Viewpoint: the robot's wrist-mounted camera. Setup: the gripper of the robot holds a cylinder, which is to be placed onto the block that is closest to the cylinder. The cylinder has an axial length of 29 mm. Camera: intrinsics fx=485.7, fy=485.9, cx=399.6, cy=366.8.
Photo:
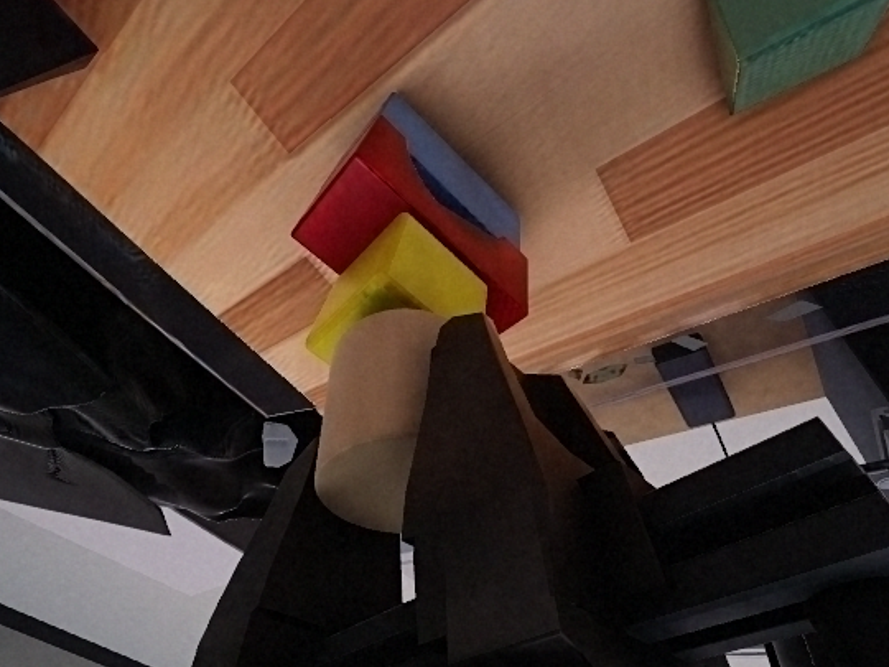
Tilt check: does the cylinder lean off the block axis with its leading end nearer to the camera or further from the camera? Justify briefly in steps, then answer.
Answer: If it were straight, the cylinder would be seen about 45° from end-on
It's seen about 43° from end-on
Its back end leans 45 - 43 = 2° nearer to the camera, so its leading end points further from the camera
=> further
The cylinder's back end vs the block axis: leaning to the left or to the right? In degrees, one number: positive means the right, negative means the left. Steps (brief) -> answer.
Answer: Leading end at [404, 365]
20 mm back along its center line: [405, 446]
If it were straight, that would be at [383, 445]
The difference has a component of 21.2 px to the right
At about 5.85 px/mm, that's 21.2 / 5.85 = 3.6 mm
Its back end leans asin(3.6 / 20) = 10° that way, so its leading end points to the left
=> +10
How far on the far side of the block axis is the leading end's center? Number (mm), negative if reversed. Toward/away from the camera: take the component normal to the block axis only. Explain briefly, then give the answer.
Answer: Leading end at [404, 365], block at [387, 355]
Gap along the axis ≈ 7.3 mm
Pushed straight on, it lands at [410, 342]
Its miss has a component of 19.3 px nearer to the camera
Scale that way ≈ 3.4 px/mm
Offset = 19.3 / 3.4 = 5.7 mm
=> -5.7
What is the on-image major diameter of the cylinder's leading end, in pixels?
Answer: 146
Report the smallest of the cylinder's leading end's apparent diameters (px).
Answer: 106
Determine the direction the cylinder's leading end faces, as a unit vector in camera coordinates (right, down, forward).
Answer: [-0.01, -0.69, 0.73]
